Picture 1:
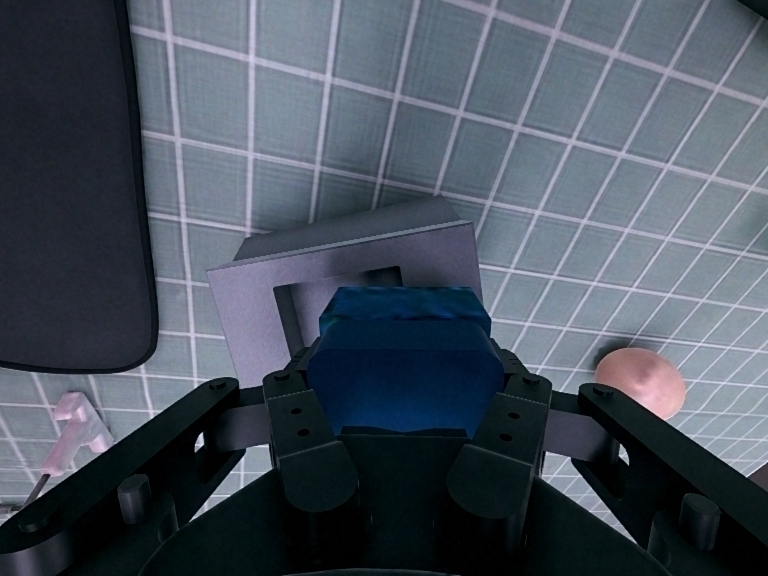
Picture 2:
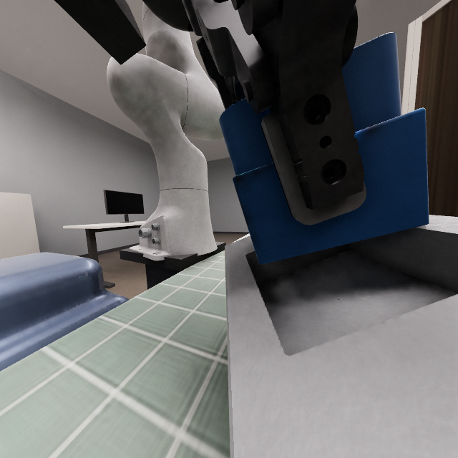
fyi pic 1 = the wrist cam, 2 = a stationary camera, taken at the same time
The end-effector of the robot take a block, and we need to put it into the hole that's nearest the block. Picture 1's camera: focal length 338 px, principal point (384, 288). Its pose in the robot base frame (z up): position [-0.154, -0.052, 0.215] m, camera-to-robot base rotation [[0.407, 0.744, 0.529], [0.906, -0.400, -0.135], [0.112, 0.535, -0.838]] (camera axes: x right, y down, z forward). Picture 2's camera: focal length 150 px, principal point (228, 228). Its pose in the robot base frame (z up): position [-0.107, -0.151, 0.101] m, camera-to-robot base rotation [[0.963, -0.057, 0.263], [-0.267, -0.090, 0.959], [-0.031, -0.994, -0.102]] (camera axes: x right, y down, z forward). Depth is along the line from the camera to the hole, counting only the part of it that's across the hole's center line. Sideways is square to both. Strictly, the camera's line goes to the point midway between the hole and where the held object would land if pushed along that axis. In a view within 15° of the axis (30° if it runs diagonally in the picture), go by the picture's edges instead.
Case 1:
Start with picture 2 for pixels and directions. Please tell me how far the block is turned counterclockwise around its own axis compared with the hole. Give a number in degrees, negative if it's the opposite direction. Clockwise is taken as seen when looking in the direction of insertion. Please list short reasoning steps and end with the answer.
Across its leading end, its midline runs from (255, 241) to (365, 210)
Matched to the hole, that would run from (256, 243) to (357, 209)
So it's rolled about 9° clockwise
Final answer: -9

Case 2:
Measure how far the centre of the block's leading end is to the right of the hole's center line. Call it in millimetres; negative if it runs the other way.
-4.4

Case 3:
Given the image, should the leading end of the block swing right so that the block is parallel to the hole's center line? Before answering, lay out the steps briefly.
Leading end at (306, 226)
10 mm back along its center line: (303, 211)
If it were straight, that would be at (301, 211)
The difference has a component of 1.3 px right
At about 1.92 px/mm, that's 1.3 / 1.92 = 0.7 mm
Its tail end leans asin(0.7 / 10) = 4° that way, so its leading end points left
Final answer: Yes

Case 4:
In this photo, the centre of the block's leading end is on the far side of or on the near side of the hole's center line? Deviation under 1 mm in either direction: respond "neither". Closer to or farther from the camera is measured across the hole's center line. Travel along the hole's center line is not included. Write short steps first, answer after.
Picture 2: leading end at (306, 226), hole at (325, 253)
Picture 1: leading end at (403, 347), hole at (348, 337)
Let g be the gap along the axis, d the offset away from picture 2's camera, and s the offset to the right in picture 2
s ≈ -4.4 mm
In picture 2 it looks 16.9 mm out along the axis: 0.87 g + 0.49 d + 0.02 s = 16.9
In picture 1 it looks 27.5 mm across the axis (right is positive): 0.99 d + 0.11 s = 27.5
Solving: g = 3.6 mm, d = 28.3 mm
Final answer: Far side
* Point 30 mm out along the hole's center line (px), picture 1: (337, 363)
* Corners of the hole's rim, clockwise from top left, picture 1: (272, 287), (399, 265), (420, 384), (302, 401)
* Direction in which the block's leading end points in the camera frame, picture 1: [0.06, -0.29, 0.95]
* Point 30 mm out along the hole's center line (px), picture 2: (305, 186)
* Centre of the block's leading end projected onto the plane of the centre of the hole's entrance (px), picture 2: (308, 232)
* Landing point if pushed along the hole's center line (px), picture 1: (403, 344)

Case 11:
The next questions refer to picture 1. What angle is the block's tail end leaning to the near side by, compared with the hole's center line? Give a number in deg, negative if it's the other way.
-4
